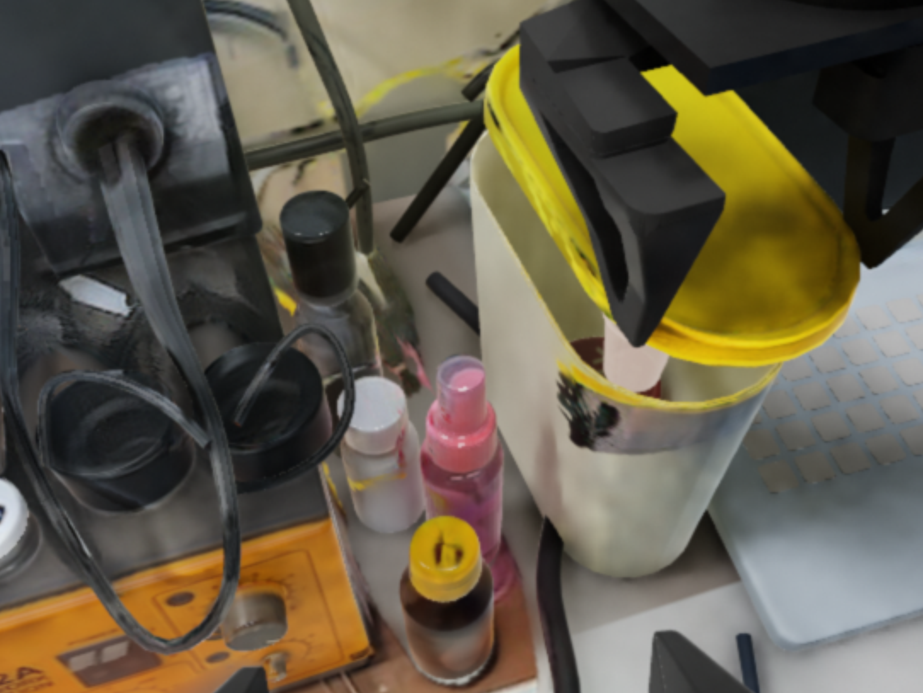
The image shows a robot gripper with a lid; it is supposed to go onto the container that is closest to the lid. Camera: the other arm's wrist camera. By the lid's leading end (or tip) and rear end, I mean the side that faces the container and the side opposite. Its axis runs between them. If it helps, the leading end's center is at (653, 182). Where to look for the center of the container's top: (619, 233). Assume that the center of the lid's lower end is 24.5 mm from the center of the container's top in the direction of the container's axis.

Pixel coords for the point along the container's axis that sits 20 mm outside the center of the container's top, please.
(627, 191)
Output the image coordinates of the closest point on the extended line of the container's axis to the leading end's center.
(628, 181)
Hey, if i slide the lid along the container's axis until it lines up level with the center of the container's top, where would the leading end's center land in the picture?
(642, 234)
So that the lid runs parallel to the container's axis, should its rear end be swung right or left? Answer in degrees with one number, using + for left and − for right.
1
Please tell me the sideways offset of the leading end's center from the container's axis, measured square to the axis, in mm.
8.4
